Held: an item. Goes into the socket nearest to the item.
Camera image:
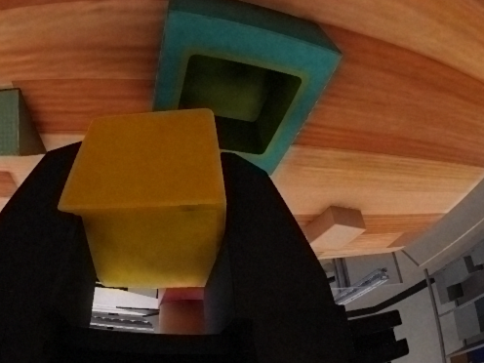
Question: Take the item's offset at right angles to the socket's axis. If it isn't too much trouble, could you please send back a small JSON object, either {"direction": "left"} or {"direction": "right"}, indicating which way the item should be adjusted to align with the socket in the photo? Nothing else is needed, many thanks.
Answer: {"direction": "right"}
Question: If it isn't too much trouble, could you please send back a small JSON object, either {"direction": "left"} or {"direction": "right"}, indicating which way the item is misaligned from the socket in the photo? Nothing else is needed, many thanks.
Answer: {"direction": "left"}
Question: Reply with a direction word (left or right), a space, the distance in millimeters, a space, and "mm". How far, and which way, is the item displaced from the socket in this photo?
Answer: left 21.4 mm
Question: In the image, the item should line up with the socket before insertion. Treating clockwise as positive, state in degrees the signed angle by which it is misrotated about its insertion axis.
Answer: -16°
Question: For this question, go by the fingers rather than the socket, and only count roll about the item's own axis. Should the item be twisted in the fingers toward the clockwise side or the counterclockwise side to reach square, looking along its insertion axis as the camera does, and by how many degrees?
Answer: the clockwise side, 11 degrees
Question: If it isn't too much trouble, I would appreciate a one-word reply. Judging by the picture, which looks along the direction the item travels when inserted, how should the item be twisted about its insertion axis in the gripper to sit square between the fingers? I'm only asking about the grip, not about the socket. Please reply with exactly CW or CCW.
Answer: CW
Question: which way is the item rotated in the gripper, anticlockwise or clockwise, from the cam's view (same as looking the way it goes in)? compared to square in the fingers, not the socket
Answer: anticlockwise
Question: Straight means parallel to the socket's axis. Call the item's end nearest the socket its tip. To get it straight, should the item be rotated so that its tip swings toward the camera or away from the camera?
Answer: Toward the camera
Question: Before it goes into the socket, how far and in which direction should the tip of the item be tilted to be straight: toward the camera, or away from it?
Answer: 8° toward the camera
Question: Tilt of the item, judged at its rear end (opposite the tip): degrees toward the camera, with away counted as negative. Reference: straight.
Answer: 8°
